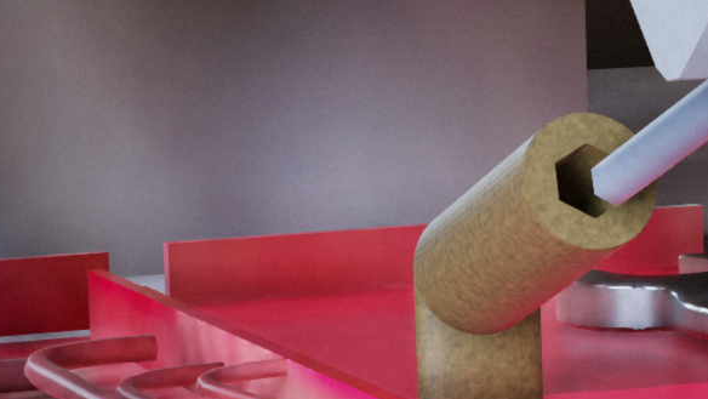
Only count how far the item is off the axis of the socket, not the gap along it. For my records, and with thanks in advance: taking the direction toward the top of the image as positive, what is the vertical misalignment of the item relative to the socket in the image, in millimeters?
-1.8 mm
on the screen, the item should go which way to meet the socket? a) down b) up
b
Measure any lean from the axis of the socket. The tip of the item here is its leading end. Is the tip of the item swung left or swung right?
It's swung left.
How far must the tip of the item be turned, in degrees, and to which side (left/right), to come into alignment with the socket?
3.4 degrees, right
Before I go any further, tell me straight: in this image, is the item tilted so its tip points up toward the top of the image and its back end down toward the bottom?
No
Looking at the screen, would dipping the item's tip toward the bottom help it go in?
No
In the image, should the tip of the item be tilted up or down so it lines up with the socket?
up
